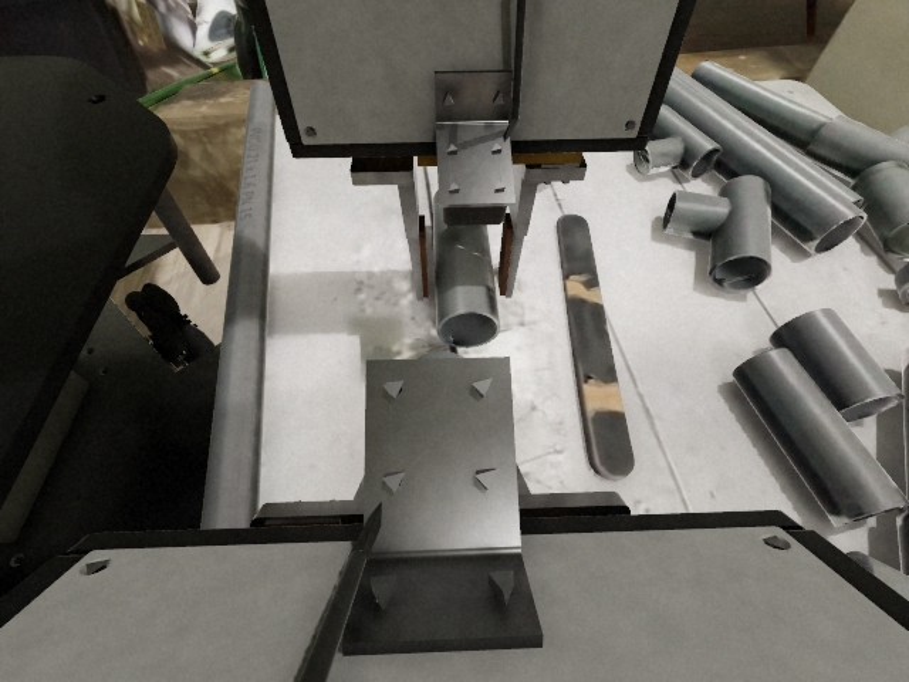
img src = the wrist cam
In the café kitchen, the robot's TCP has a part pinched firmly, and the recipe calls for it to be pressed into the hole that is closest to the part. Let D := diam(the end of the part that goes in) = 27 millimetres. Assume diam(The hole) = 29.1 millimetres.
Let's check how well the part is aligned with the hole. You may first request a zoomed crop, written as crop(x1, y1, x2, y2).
crop(320, 200, 540, 420)
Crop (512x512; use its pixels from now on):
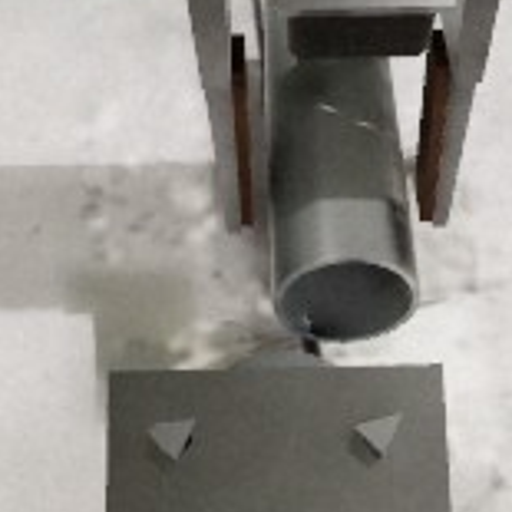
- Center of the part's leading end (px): [283, 392]
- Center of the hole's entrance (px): [346, 300]
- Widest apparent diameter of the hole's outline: 132 px
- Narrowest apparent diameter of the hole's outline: 76 px
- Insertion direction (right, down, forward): [-0.05, -0.83, 0.56]
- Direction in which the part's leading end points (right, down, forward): [-0.03, -0.78, 0.63]
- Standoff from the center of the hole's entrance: 30.1 mm
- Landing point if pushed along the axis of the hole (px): [278, 269]
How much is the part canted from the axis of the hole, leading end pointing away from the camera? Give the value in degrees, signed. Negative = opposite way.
5.1
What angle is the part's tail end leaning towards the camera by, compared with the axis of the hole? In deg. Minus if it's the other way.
5.1
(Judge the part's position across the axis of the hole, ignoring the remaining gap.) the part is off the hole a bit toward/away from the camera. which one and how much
toward, 12.9 mm
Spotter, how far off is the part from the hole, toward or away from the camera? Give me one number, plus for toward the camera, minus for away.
+12.9 mm
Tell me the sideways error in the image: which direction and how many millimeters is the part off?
Left, 14.3 mm
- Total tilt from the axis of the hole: 5.2°
